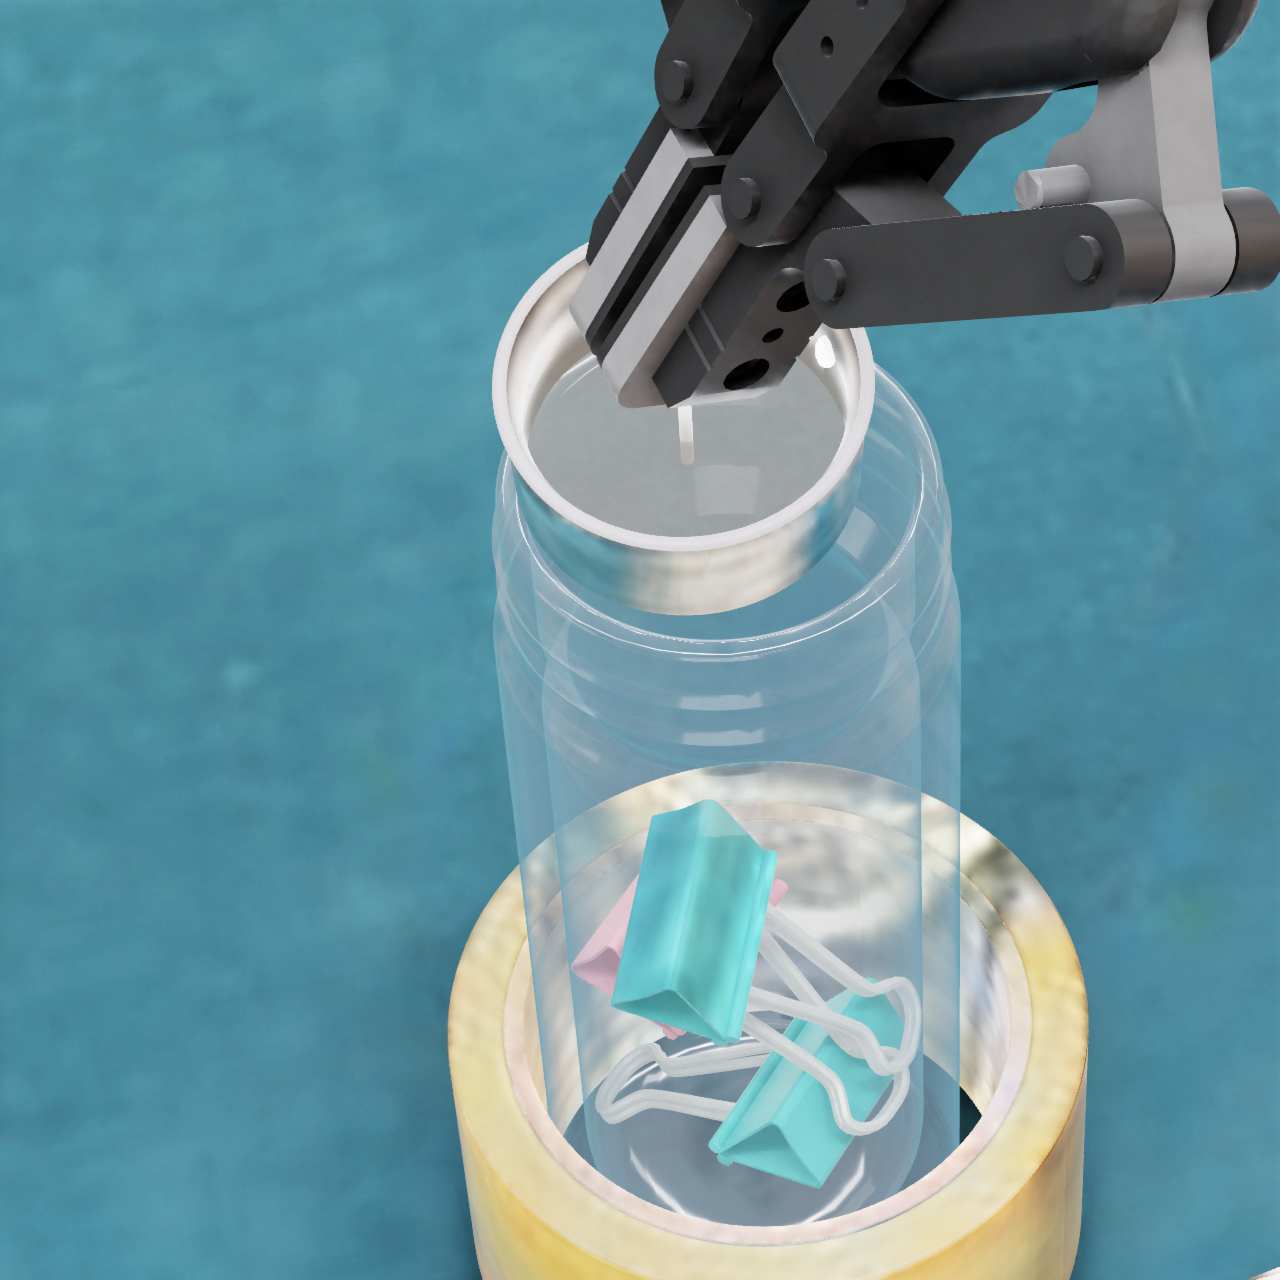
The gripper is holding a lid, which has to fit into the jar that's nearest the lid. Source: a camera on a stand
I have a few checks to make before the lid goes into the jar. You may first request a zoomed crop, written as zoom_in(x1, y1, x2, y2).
zoom_in(490, 100, 1280, 890)
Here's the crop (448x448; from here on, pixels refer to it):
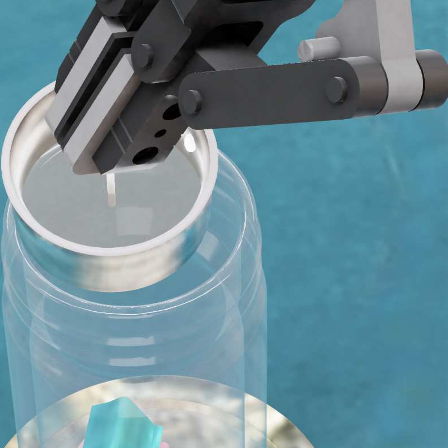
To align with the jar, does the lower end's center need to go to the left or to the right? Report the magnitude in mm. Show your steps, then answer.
Lower end at (112, 204), jar at (129, 216)
Gap along the axis ≈ 6.3 mm
Pushed straight in, it lands at (113, 221)
Its miss has a component of 16.8 px to the left
Scale that way ≈ 4.14 px/mm
Offset = 16.8 / 4.14 = 4.1 mm
Answer: Right, 4.1 mm
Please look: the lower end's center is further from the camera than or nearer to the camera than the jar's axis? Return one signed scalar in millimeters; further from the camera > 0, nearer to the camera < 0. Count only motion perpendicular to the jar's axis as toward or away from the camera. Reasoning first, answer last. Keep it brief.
Lower end at (112, 204), jar at (129, 216)
Gap along the axis ≈ 6.3 mm
Pushed straight in, it lands at (113, 221)
Its miss has a component of 4.7 px nearer to the camera
Scale that way ≈ 3.18 px/mm
Offset = 4.7 / 3.18 = 1.5 mm
Answer: -1.5
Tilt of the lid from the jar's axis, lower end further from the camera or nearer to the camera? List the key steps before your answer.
If it were straight, the lid would be seen about 40° from end-on
It's seen about 29° from end-on
Its top leans 40 - 29 = 11° nearer to the camera, so its lower end points further from the camera
Answer: Further
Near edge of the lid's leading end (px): (117, 292)
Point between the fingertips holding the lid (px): (104, 125)
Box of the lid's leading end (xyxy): [13, 120, 210, 292]
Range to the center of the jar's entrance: 69.3 cm
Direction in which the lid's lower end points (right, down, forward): [0.04, 0.46, 0.89]
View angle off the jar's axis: 40°
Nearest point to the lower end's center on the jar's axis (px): (128, 199)
